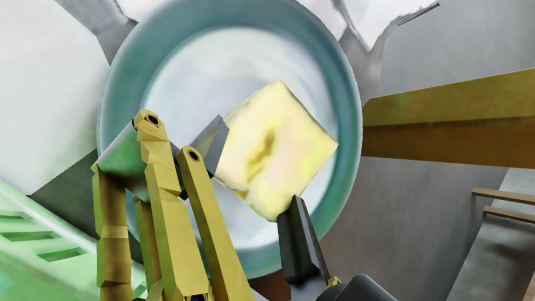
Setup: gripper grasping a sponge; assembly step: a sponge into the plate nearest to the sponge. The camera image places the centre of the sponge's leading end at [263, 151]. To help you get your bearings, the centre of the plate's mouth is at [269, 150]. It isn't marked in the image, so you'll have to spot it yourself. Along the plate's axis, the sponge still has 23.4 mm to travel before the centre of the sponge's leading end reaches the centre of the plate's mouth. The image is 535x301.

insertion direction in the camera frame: [-0.42, -0.10, 0.90]
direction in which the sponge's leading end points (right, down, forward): [-0.38, -0.10, 0.92]
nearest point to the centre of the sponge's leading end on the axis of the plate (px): [282, 152]
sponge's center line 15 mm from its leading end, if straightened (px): [272, 151]
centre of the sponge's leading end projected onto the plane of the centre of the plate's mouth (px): [252, 149]

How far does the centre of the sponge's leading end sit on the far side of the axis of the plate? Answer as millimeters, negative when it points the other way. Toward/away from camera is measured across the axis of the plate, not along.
-18

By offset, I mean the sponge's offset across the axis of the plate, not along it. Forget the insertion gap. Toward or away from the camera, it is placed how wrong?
Too much toward the camera

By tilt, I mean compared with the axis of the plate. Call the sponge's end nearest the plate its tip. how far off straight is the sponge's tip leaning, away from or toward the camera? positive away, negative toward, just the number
+2°

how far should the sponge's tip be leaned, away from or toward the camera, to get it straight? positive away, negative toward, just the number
-2°
